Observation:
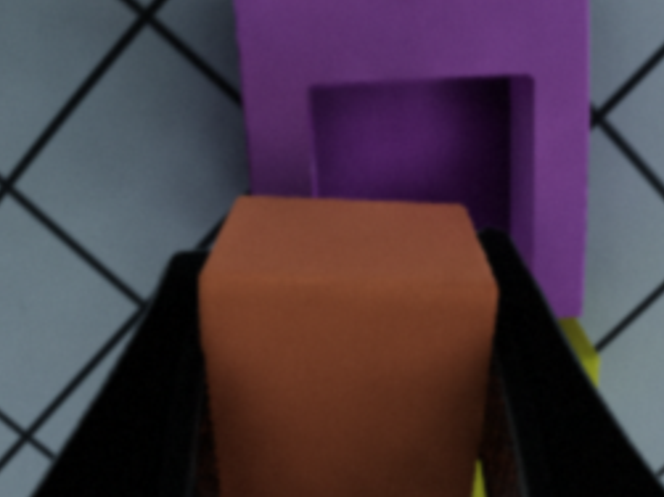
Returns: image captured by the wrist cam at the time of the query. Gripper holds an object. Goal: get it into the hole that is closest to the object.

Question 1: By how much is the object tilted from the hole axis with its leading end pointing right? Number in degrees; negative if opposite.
1
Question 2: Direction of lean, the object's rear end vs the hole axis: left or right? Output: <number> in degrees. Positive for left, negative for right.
1
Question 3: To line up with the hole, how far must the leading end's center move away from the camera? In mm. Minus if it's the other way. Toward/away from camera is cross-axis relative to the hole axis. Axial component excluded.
-13.0
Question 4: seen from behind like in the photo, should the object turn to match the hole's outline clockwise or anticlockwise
anticlockwise
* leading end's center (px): (346, 302)
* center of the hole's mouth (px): (424, 186)
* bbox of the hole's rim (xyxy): [305, 73, 534, 293]
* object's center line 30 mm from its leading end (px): (343, 396)
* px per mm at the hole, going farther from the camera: 6.0
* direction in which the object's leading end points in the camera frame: [0.05, -0.31, 0.95]
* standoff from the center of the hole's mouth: 10.6 mm
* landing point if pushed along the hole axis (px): (345, 276)
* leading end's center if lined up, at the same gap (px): (432, 206)
